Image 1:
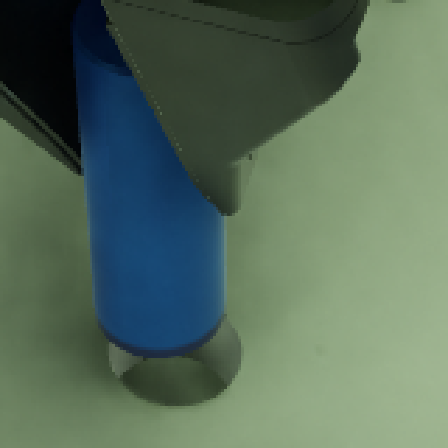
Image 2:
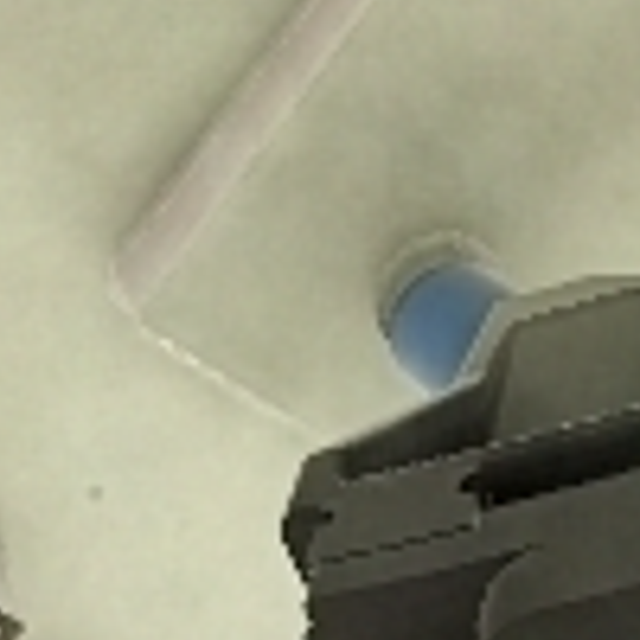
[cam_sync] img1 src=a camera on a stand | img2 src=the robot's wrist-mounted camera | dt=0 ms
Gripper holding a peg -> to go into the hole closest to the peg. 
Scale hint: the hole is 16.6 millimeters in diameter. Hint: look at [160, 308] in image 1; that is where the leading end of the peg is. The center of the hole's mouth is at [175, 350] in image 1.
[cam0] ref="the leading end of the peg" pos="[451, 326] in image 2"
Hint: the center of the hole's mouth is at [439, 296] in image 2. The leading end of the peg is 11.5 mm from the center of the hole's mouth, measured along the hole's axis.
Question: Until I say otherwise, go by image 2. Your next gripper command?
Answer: Swing the peg's rear end 5° down in the image, pivoting on its leading end. Move the peg 0.3 cm right and 0.1 cm down in the image. Then push it straight in.

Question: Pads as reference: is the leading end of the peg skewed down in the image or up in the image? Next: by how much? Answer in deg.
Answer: Unclear from this view: probably between 26° up and 6° down. A closer look or another angle would help.
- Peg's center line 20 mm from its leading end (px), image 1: [154, 201]
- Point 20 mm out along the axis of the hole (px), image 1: [181, 255]
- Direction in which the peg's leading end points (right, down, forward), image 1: [0.06, 0.62, 0.78]
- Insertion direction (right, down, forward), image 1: [-0.01, 0.58, 0.82]
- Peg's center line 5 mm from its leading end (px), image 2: [467, 337]
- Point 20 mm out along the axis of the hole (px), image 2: [502, 351]
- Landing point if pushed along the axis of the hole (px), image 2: [417, 295]
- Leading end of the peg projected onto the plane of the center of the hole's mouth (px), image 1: [157, 361]

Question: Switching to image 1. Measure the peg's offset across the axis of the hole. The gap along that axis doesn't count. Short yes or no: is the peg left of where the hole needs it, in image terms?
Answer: Yes

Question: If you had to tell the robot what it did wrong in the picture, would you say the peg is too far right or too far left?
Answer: I'd say it's too far left.

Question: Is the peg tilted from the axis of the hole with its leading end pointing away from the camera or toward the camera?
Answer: Toward

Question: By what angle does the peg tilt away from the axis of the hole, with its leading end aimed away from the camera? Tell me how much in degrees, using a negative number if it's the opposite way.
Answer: -3

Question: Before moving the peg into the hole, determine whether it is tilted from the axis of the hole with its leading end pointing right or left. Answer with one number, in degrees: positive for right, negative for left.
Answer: 4

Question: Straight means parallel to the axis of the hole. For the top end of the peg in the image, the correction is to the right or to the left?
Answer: right
